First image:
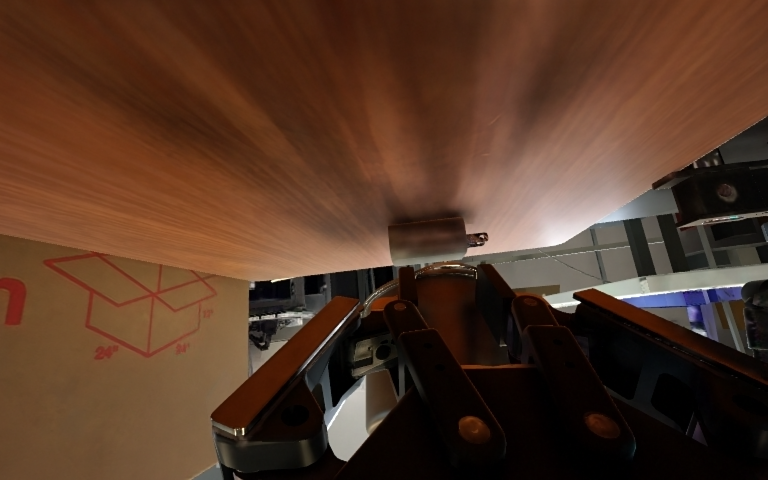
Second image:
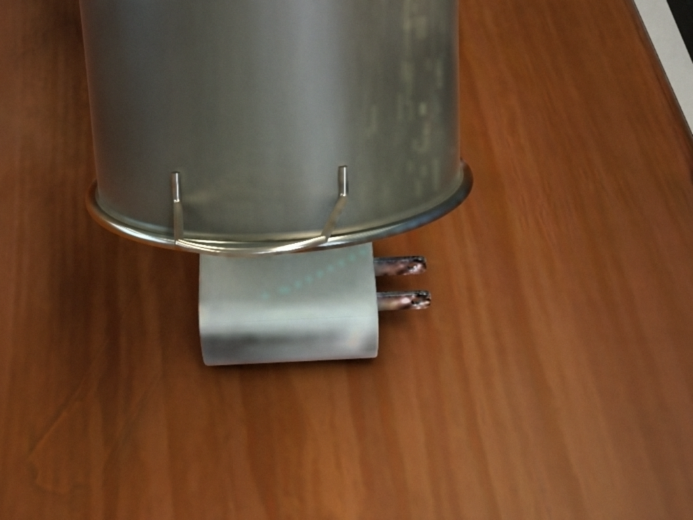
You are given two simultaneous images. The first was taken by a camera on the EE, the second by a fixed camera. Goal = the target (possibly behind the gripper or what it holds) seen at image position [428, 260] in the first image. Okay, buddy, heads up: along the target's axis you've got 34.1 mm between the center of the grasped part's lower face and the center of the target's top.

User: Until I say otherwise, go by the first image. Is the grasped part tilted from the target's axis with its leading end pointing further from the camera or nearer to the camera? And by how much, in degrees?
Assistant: 28° further
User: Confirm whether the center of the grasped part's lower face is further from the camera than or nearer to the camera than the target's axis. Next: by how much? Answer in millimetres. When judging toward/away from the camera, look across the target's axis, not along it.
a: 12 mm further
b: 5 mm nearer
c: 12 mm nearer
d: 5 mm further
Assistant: d
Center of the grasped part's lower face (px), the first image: (434, 313)
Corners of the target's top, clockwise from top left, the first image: (390, 260), (468, 251), (461, 260), (393, 267)
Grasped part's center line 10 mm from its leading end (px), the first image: (436, 327)
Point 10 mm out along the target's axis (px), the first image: (430, 275)
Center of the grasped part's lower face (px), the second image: (281, 188)
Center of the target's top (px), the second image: (286, 265)
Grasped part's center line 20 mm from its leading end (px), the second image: (276, 110)
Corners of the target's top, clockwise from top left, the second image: (198, 228), (370, 220), (377, 303), (196, 311)
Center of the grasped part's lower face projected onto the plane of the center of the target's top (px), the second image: (286, 277)
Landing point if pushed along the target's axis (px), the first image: (428, 261)
